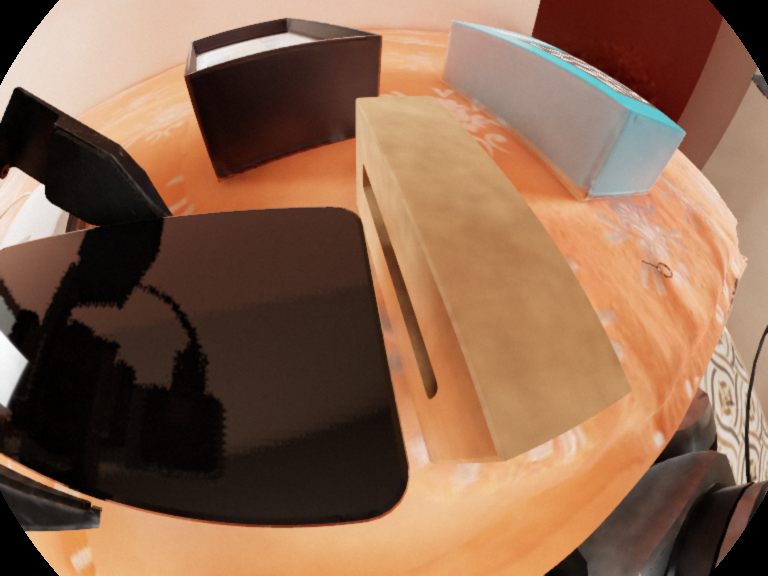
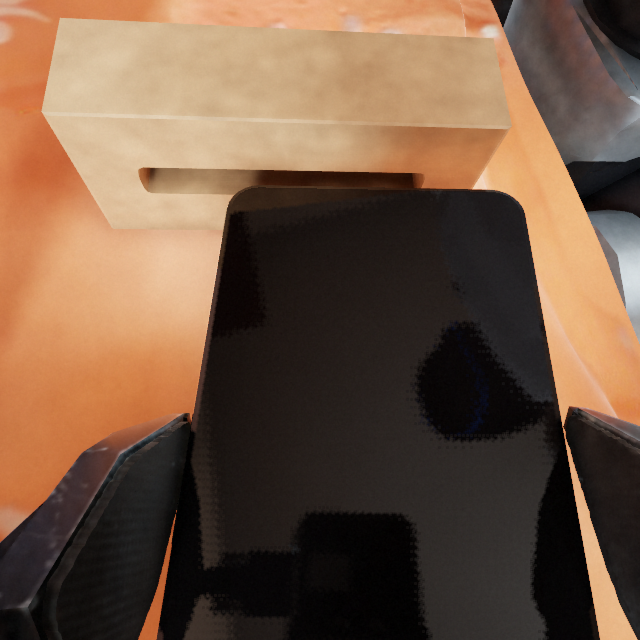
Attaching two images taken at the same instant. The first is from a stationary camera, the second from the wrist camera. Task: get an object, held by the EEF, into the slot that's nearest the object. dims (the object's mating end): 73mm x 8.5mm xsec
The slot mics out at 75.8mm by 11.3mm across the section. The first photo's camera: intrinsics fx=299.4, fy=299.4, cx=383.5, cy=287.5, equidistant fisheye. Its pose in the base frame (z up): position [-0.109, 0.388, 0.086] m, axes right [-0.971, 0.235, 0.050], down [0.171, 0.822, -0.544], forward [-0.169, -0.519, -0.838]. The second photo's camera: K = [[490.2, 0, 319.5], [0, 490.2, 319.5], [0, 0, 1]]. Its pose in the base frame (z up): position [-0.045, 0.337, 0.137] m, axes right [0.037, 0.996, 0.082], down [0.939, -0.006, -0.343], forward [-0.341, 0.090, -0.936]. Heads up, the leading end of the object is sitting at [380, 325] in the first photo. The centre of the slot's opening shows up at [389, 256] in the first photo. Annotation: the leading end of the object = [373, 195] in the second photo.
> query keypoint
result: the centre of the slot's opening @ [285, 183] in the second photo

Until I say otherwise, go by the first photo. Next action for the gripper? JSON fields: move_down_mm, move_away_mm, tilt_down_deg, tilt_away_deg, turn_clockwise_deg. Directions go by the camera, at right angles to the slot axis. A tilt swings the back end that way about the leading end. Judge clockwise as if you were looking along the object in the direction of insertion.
{"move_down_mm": -15.0, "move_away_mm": 17.8, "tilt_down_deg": 7, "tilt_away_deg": 2, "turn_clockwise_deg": 6}
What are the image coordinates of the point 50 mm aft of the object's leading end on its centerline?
[151, 332]
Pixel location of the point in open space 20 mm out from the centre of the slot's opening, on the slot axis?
[314, 269]
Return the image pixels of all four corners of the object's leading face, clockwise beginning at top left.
[363, 211], [418, 493], [407, 494], [360, 234]
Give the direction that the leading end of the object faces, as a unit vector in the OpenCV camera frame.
[0.98, -0.04, 0.20]
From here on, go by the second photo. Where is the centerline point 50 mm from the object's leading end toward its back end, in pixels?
[373, 381]
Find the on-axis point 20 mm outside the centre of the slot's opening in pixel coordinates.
[286, 249]
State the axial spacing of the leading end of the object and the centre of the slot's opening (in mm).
8 mm
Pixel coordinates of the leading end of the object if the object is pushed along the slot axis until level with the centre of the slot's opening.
[370, 168]
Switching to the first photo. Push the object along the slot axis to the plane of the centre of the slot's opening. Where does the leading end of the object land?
[418, 317]
